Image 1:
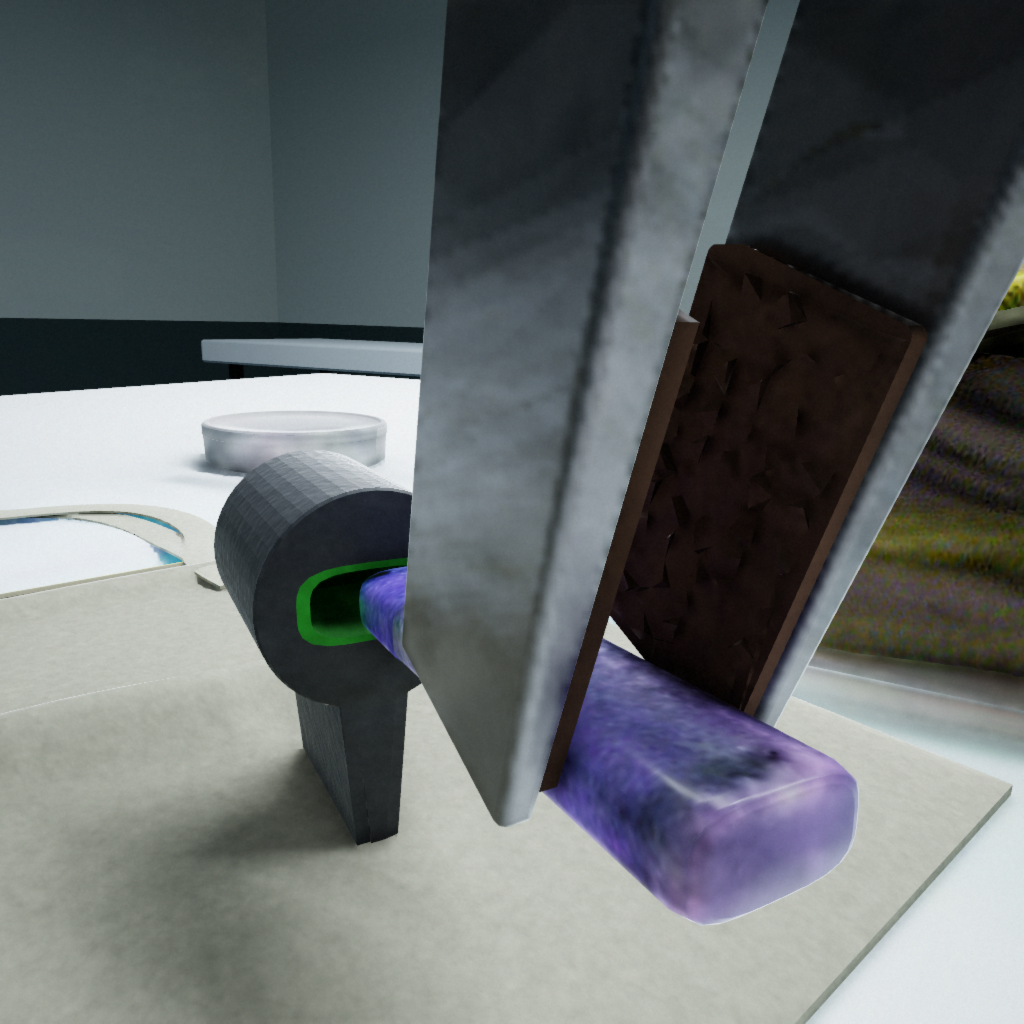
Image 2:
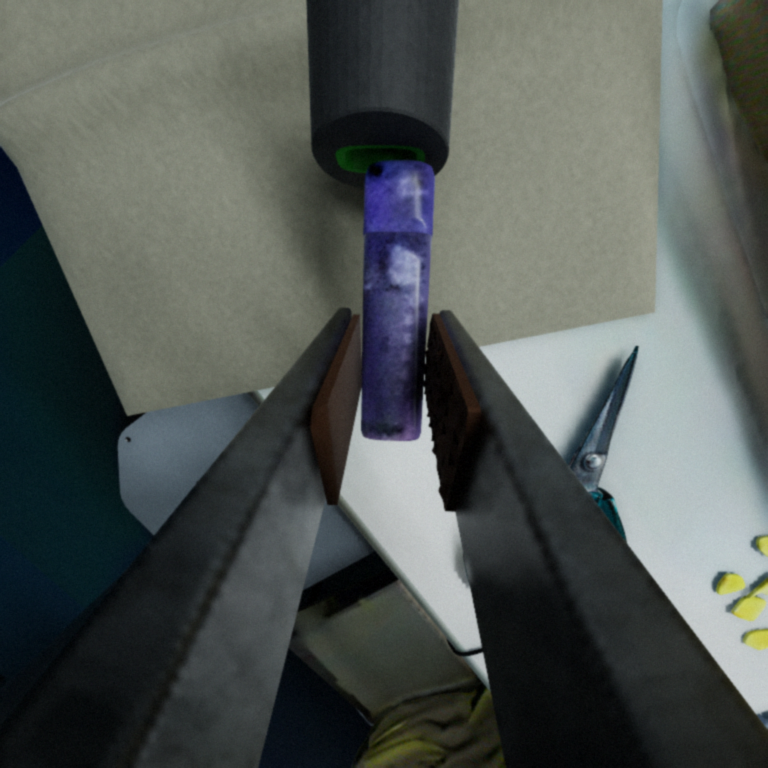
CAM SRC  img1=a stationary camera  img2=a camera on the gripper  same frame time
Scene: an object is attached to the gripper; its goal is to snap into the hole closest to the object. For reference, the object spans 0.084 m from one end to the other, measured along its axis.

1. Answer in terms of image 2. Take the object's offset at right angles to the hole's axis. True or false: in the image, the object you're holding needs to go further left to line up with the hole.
True

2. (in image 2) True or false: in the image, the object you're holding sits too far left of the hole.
False

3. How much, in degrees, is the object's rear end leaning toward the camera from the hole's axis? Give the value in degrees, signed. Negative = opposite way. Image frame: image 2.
4

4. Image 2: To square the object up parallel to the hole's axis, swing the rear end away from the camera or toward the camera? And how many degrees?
Away, 4°

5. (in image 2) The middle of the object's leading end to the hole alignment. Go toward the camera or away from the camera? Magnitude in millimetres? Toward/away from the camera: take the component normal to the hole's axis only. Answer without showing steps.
Away, 1.9 mm

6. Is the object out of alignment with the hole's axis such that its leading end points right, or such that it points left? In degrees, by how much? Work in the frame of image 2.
0°

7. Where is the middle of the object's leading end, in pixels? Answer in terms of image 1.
x=411, y=592

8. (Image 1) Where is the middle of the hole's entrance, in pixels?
x=372, y=601

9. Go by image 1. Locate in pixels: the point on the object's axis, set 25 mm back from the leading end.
x=473, y=635

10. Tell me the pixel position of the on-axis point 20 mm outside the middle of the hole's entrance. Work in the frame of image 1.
x=415, y=643

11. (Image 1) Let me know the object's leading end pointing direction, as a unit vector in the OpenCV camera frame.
[-0.48, -0.16, 0.86]

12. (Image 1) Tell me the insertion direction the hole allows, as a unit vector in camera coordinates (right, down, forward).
[-0.48, -0.22, 0.85]

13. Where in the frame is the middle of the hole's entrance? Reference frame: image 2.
x=380, y=160

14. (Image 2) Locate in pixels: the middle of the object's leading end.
x=400, y=169

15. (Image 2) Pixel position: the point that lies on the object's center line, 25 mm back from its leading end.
x=396, y=258

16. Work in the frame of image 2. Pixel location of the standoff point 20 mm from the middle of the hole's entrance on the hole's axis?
x=379, y=233

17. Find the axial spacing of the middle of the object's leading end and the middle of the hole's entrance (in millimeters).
3.1 mm

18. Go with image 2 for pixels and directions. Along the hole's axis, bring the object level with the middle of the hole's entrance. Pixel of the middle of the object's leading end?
x=400, y=157

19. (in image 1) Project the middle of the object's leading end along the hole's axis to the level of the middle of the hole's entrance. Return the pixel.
x=405, y=587
